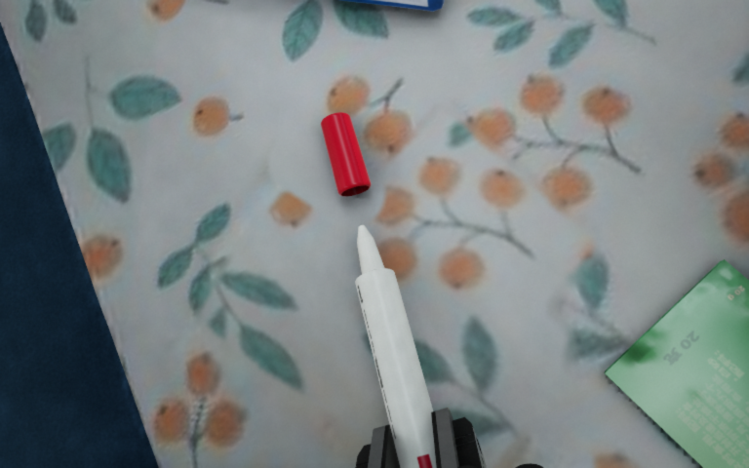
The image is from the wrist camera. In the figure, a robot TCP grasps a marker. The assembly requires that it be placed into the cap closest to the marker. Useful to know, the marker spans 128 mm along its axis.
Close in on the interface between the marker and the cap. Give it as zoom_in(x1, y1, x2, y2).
zoom_in(290, 160, 420, 290)
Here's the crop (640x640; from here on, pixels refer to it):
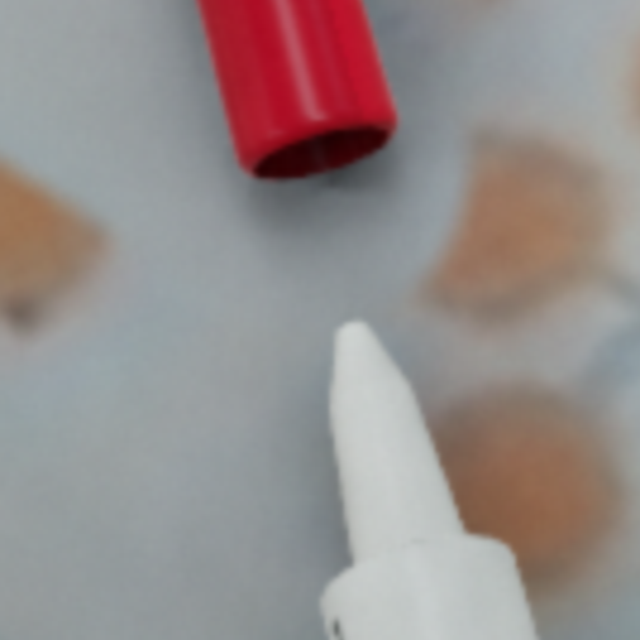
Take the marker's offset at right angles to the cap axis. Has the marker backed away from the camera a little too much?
No
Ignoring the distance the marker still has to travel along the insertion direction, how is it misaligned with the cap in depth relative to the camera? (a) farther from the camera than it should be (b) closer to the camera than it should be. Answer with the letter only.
b
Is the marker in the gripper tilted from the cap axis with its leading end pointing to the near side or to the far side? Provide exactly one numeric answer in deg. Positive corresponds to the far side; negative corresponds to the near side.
16
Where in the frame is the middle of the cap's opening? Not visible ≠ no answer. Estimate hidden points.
(321, 153)
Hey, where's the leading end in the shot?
(352, 328)
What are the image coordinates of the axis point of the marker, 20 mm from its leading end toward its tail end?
(401, 518)
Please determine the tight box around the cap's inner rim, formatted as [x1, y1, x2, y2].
[253, 126, 389, 179]
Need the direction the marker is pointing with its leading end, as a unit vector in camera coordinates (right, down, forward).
[-0.24, -0.87, 0.44]
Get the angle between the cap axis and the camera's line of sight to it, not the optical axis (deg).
74
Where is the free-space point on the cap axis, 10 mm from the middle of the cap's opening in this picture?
(348, 250)
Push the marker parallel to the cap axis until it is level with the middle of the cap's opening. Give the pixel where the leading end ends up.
(302, 151)
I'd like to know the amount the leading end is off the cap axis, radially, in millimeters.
3.1
